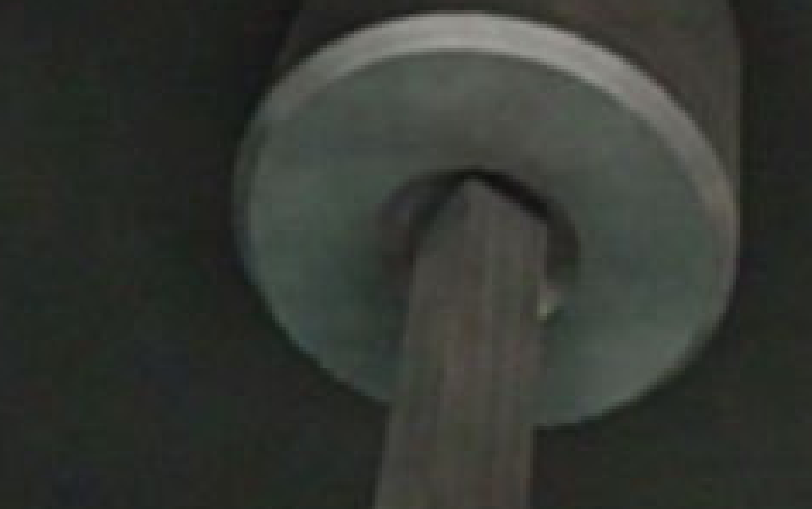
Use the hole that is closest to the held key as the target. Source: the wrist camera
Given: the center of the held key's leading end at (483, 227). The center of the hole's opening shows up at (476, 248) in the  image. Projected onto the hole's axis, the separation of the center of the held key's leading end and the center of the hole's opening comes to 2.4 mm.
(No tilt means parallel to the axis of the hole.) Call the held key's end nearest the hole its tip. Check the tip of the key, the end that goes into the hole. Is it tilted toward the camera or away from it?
Away from it
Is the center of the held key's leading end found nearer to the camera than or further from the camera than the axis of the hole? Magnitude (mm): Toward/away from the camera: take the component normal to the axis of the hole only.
4.3 mm nearer
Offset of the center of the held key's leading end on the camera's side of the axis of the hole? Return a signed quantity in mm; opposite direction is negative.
4.3
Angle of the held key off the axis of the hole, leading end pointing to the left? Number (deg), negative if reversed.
3
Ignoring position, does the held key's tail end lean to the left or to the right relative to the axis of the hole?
right
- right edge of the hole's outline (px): (571, 271)
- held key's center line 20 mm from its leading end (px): (464, 393)
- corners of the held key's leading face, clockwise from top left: (470, 171), (551, 220), (496, 283), (417, 235)
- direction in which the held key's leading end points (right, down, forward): [0.08, -0.40, 0.91]
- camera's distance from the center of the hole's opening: 15.5 cm
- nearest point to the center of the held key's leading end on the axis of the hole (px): (472, 267)
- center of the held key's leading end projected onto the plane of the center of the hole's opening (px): (487, 210)
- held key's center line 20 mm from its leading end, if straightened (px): (446, 398)
